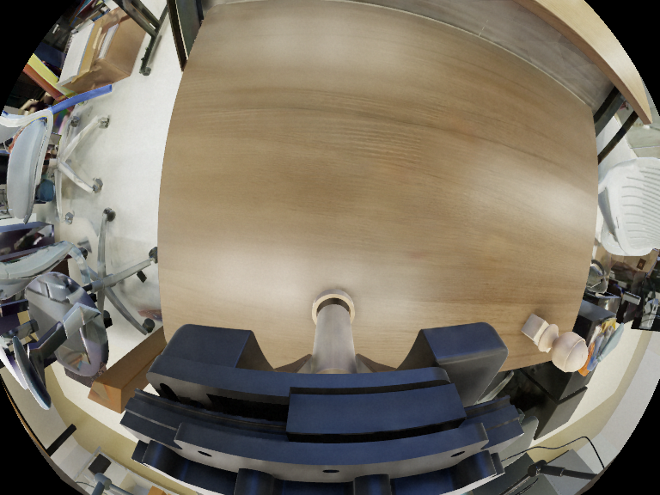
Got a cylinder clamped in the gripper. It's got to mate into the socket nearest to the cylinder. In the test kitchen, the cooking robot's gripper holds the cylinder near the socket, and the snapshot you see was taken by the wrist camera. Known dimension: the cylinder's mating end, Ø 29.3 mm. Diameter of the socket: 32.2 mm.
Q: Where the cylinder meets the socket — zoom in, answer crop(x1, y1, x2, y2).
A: crop(280, 270, 400, 390)
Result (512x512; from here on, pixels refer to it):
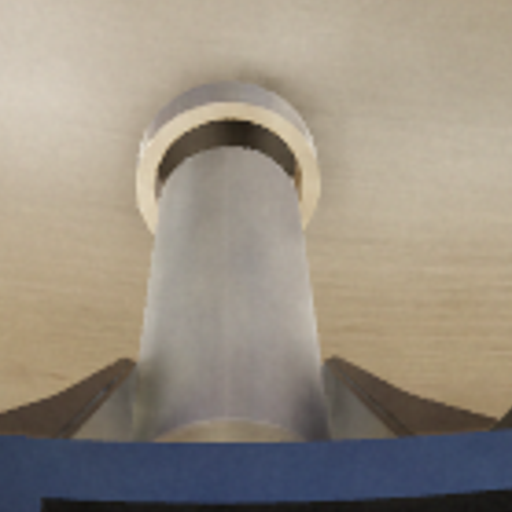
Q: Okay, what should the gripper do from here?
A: Tilt the cylinder's back end 2 deg towards the camera, pivoting on its leading end. Then guide it straight in.
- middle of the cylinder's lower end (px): (229, 207)
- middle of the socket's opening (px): (228, 187)
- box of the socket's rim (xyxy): [154, 118, 302, 251]
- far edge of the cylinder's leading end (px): (233, 266)
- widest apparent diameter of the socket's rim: 148 px
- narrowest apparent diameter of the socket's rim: 131 px
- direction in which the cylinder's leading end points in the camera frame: [0.01, -0.19, 0.98]
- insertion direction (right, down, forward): [-0.01, -0.15, 0.99]
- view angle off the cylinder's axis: 28 deg
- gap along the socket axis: 10.4 mm
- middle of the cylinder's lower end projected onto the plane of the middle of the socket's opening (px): (227, 187)
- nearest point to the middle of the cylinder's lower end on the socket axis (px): (229, 207)
